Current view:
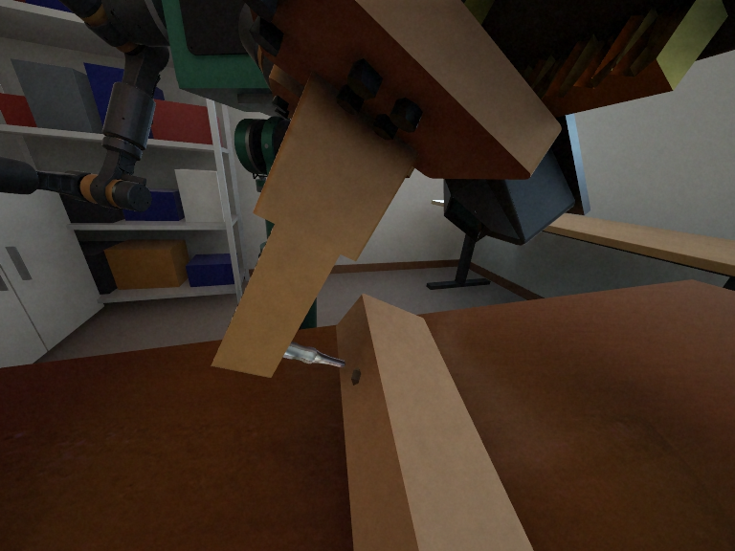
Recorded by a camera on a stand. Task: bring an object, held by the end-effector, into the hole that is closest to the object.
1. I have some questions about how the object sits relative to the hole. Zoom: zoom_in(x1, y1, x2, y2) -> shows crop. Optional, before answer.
zoom_in(270, 300, 410, 440)
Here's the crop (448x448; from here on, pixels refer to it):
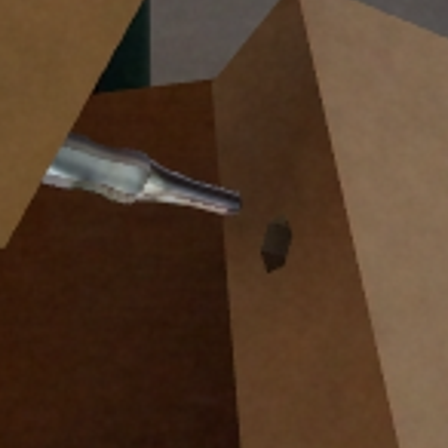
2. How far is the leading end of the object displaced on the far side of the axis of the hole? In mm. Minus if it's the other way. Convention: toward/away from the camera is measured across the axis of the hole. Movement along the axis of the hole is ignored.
-1.5
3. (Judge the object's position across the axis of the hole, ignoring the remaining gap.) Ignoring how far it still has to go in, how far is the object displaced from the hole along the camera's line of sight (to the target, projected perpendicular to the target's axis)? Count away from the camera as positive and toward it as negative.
-1.5 mm
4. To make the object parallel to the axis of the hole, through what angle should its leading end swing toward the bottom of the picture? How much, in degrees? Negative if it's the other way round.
-1
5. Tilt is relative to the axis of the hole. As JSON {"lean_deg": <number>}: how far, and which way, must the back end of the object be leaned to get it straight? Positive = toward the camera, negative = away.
{"lean_deg": 3}
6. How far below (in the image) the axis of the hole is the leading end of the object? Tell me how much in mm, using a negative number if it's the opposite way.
-2.5
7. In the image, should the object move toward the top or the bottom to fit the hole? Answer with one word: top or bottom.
bottom
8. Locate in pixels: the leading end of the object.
[237, 205]
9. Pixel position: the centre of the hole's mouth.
[276, 243]
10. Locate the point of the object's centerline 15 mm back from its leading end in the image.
[87, 165]
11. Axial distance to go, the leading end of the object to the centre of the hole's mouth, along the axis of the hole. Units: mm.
6.0 mm
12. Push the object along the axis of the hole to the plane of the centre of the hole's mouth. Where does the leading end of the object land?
[289, 217]
